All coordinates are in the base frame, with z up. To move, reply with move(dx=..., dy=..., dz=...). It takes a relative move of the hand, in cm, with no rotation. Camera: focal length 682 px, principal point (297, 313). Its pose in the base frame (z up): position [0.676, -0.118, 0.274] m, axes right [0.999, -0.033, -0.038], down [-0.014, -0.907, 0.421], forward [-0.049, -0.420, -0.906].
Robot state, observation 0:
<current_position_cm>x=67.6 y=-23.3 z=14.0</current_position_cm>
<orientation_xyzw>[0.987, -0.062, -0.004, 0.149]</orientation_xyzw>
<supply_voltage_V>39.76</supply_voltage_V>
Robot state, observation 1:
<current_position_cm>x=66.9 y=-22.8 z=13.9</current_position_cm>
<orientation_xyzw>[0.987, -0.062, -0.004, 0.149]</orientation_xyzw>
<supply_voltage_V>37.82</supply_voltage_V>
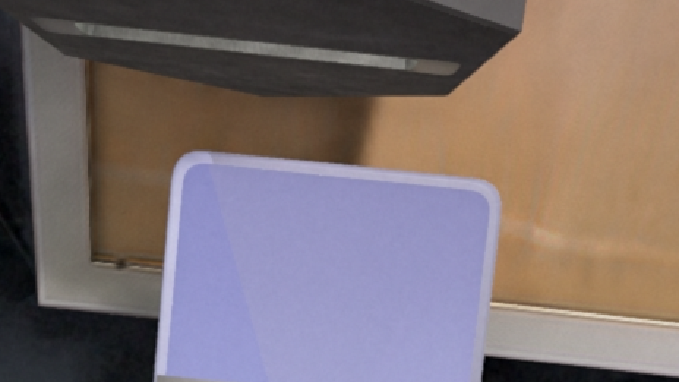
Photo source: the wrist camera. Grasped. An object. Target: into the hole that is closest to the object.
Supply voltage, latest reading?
37.82 V
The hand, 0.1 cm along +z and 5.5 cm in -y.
move(dx=0.0, dy=-5.5, dz=0.1)
